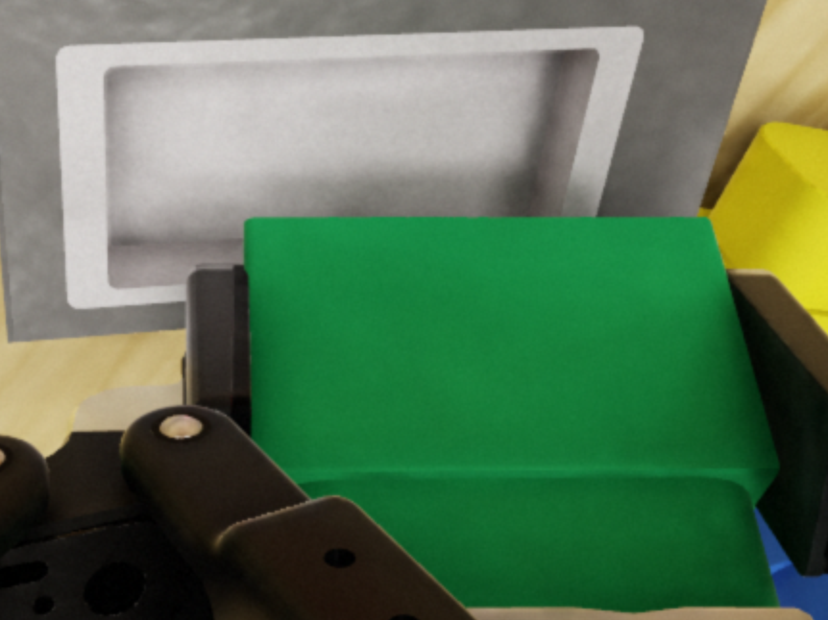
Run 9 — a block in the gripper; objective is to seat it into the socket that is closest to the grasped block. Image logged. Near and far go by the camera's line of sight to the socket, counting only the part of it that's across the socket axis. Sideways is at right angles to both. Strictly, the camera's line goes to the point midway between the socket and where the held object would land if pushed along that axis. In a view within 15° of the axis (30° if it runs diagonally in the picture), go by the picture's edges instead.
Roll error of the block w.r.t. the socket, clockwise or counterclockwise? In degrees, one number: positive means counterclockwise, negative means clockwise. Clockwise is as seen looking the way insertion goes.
4
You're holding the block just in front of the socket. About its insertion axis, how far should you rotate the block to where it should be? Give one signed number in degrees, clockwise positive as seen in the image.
+4°
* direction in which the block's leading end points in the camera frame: [-0.02, -0.80, 0.60]
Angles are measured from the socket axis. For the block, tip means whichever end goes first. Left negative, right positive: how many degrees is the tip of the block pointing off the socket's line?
15°
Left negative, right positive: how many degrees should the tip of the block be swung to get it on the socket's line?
-15°
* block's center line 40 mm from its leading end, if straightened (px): (566, 495)
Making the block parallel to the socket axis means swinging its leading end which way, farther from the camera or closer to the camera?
farther
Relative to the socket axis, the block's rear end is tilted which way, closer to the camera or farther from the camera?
farther
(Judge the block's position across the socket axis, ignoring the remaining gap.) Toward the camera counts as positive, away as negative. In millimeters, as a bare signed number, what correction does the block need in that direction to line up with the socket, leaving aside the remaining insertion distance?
18.6
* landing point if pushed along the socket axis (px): (440, 239)
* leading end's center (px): (463, 285)
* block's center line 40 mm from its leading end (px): (499, 547)
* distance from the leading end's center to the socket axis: 20.2 mm
